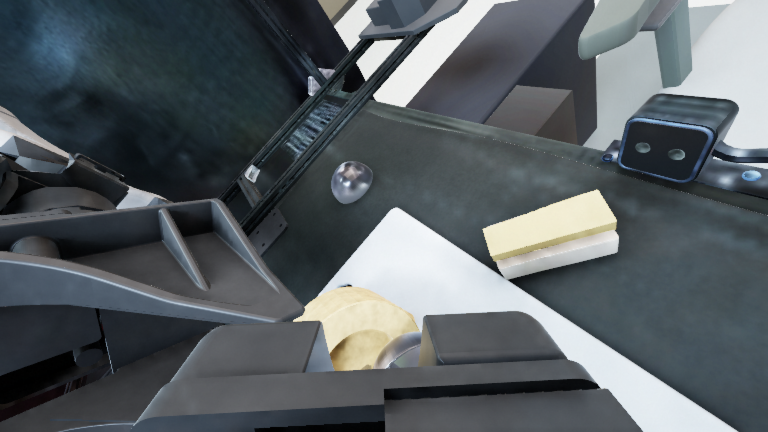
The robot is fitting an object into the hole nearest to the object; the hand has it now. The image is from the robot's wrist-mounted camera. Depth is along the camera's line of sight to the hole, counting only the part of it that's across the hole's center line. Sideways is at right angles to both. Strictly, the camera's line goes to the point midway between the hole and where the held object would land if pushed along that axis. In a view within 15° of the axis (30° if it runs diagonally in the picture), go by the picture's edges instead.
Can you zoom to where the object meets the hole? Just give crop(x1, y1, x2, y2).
crop(230, 152, 510, 432)
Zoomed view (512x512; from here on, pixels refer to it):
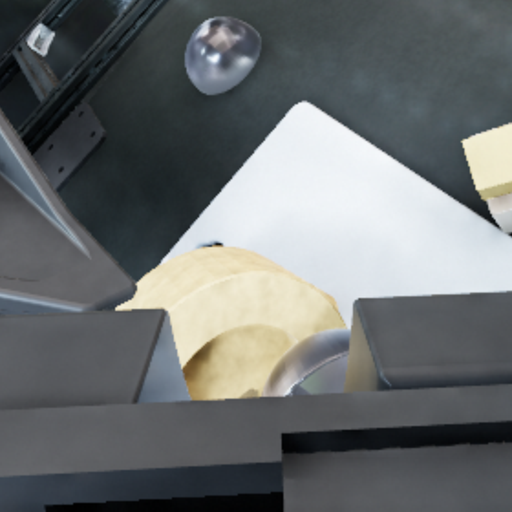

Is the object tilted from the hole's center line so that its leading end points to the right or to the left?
right

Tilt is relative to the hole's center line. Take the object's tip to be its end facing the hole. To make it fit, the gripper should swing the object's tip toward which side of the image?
Left

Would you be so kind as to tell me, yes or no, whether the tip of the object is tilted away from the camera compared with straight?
No

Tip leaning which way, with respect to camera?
Toward the camera.
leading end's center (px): [314, 363]
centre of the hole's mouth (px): [245, 406]
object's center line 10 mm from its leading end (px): [327, 386]
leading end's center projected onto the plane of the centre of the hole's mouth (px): [296, 348]
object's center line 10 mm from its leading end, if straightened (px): [330, 378]
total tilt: 16°
